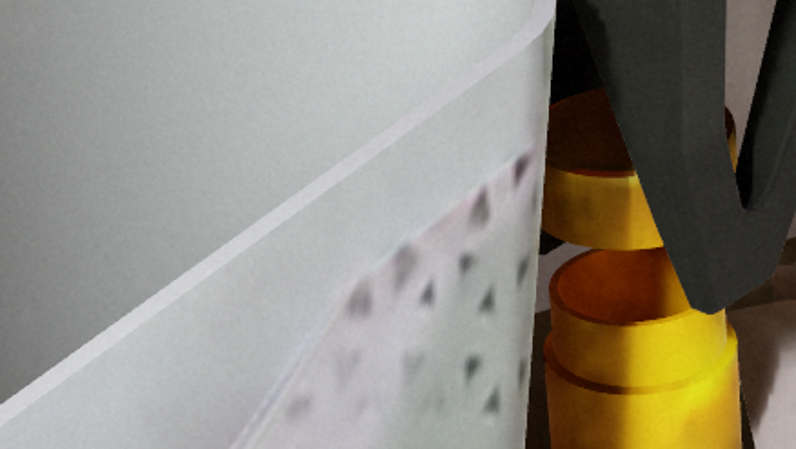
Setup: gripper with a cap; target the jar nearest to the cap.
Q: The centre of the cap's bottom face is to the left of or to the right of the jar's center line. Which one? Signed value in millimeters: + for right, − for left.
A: 1

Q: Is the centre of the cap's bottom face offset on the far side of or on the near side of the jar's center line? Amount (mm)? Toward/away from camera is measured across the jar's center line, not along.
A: near side, 4 mm

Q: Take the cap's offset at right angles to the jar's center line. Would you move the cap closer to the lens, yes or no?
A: No
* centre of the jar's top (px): (635,282)
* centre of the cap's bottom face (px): (634,199)
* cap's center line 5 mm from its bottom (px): (632,167)
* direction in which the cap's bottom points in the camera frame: [0.13, 0.87, 0.48]
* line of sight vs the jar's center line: 61°
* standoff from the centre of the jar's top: 15 mm
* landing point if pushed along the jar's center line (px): (640,295)
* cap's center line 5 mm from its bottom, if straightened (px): (632,167)
